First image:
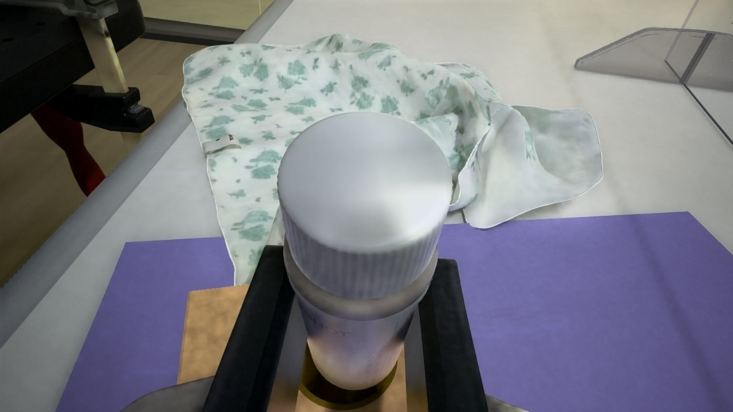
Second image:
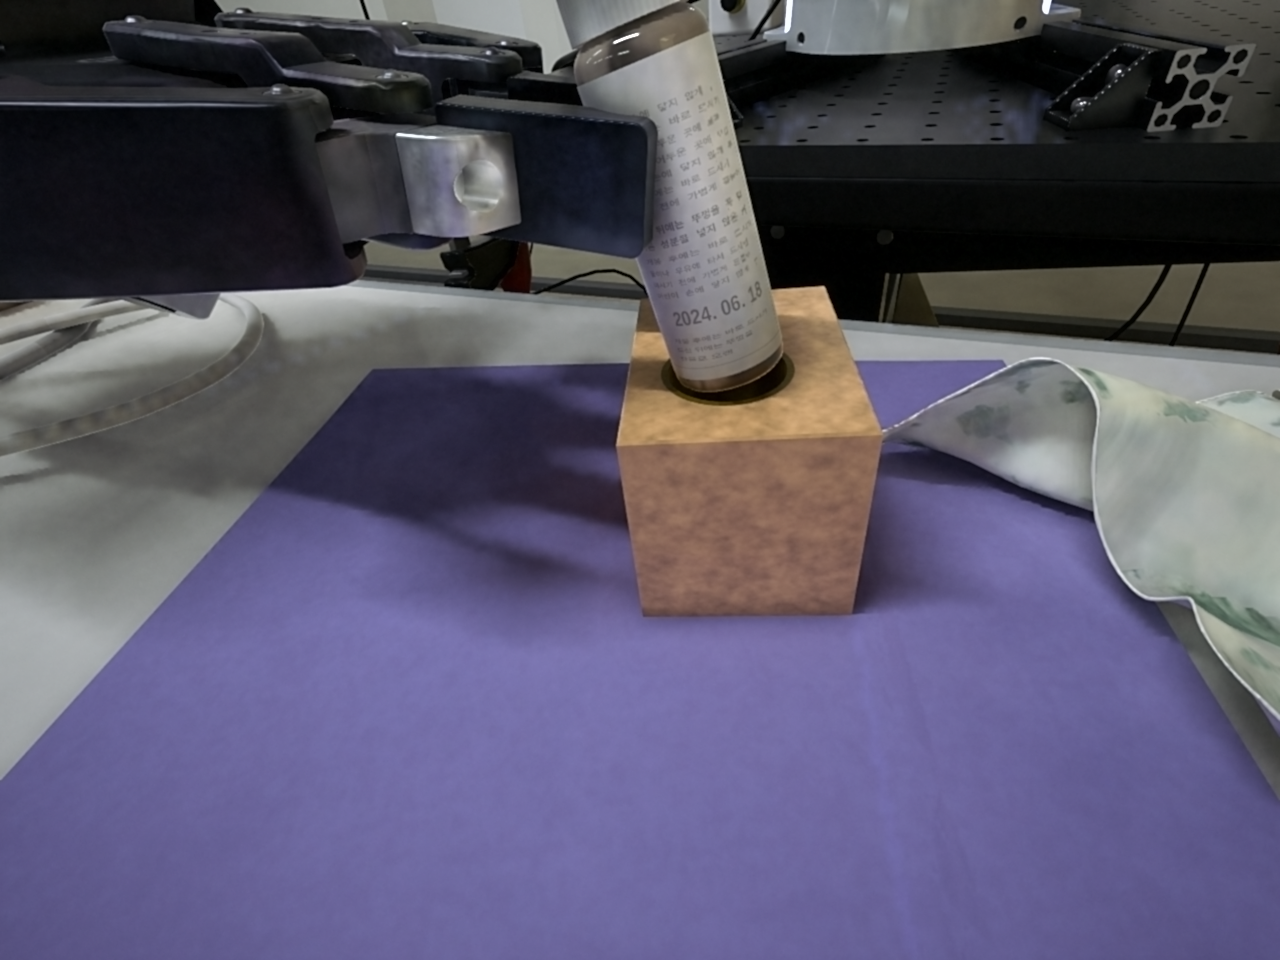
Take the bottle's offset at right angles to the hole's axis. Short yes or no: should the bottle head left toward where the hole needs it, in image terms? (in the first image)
Yes

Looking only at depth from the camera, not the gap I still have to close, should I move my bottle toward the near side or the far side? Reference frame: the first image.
Toward the near side.

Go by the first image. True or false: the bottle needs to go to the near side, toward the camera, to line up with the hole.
True

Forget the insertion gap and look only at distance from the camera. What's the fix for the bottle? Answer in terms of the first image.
Move it toward the camera.

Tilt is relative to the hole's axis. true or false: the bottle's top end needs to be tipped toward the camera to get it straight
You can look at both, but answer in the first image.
false

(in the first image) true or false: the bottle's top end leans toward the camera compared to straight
true
